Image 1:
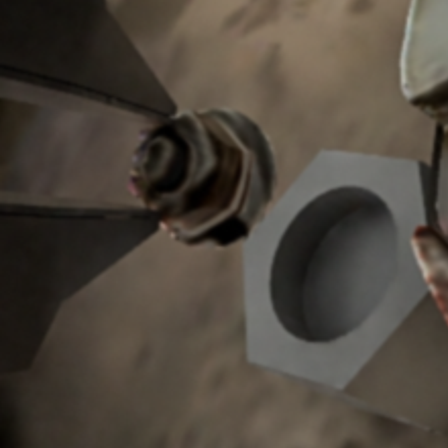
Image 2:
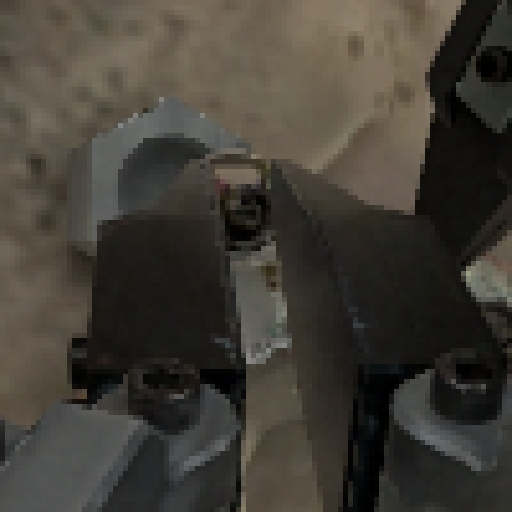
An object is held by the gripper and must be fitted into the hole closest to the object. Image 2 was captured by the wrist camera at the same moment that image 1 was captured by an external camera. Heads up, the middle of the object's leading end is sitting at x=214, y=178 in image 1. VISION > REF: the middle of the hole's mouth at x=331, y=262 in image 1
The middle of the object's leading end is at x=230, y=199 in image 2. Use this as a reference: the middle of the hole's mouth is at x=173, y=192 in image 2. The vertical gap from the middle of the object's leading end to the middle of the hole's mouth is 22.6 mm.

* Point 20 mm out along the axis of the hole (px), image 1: x=212, y=201
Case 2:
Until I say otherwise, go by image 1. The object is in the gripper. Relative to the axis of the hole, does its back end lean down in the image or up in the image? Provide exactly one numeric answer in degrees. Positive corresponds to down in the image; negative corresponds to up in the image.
5
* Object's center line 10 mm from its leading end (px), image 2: x=242, y=221
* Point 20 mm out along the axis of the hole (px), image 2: x=212, y=185
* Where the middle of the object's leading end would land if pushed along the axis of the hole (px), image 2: x=183, y=205
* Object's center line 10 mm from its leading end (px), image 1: x=165, y=162
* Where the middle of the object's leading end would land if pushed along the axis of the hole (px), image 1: x=349, y=250
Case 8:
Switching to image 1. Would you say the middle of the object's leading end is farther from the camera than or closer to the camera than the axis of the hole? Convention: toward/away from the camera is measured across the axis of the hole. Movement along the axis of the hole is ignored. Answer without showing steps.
Closer
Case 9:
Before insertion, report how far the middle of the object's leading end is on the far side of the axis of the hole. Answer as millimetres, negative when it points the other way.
-1.7
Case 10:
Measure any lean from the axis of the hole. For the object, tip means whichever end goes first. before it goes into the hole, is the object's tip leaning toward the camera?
no
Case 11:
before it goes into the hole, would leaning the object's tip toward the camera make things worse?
no
